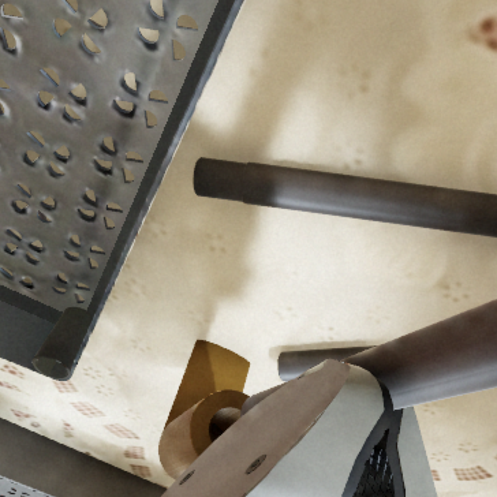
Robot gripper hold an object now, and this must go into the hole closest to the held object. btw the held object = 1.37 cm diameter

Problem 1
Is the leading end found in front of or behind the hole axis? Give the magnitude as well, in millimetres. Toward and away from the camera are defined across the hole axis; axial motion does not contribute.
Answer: behind, 1.6 mm
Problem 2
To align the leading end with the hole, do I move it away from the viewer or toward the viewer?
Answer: toward
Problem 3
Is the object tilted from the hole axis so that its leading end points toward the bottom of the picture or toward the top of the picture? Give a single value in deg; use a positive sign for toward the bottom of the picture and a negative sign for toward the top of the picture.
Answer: -4
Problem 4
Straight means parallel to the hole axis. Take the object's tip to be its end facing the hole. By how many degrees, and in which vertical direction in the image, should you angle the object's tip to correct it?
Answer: 4° down
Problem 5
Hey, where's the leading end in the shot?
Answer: (260, 415)
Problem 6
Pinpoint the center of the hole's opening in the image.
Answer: (230, 430)
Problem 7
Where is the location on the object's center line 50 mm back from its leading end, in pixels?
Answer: (343, 390)
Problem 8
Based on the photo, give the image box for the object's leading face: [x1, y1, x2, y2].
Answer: [239, 393, 281, 438]
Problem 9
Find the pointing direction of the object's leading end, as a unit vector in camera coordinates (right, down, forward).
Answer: [-0.47, 0.27, 0.84]
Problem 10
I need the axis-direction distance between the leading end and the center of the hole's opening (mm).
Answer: 24.5 mm
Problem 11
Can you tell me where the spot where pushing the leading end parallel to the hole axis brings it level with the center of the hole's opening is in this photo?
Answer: (234, 428)
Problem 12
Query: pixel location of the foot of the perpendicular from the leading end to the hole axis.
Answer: (256, 417)
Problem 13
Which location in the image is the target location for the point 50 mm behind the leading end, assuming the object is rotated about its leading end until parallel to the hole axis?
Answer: (337, 378)
